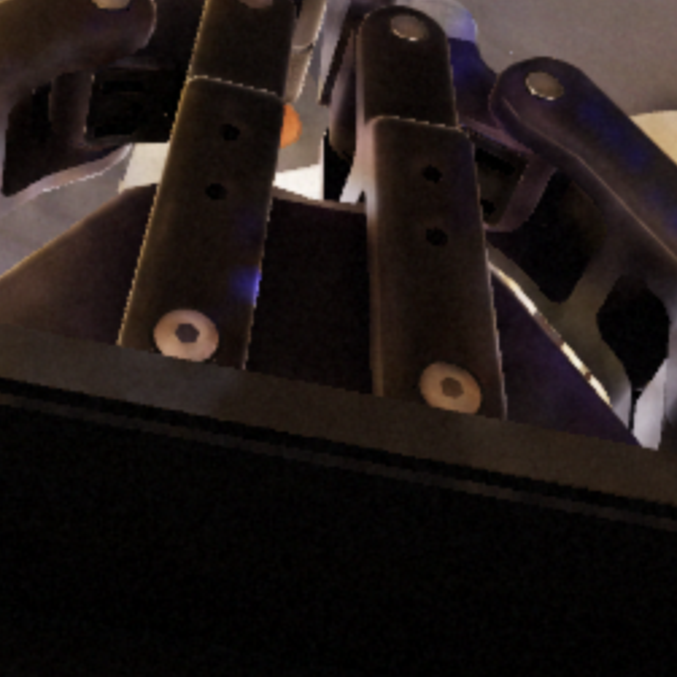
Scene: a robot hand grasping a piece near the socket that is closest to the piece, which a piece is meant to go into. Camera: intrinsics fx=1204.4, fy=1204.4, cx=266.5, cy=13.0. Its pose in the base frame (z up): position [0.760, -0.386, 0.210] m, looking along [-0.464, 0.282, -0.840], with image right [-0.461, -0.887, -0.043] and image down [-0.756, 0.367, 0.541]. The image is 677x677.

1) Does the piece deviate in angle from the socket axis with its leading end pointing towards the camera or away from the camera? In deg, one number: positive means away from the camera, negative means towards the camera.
-3

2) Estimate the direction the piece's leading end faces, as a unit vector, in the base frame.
[-0.77, 0.63, -0.13]

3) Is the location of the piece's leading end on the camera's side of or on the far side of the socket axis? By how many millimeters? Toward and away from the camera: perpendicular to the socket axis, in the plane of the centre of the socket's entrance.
Far side, 5 mm

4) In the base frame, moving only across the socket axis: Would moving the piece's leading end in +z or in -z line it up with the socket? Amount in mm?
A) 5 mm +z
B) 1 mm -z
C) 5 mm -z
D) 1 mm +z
A

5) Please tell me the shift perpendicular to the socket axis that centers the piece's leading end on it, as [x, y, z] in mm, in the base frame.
[-0.2, 1.2, 4.7]

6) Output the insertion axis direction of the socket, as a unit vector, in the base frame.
[-0.70, 0.69, -0.20]

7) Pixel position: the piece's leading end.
(274, 90)

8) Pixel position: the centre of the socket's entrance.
(264, 118)

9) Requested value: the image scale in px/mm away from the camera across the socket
4.1

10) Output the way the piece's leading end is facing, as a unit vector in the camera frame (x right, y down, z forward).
[-0.20, 0.74, 0.64]

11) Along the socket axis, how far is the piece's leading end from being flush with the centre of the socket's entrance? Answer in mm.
3 mm

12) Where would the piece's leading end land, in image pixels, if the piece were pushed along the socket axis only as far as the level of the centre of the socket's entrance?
(270, 99)
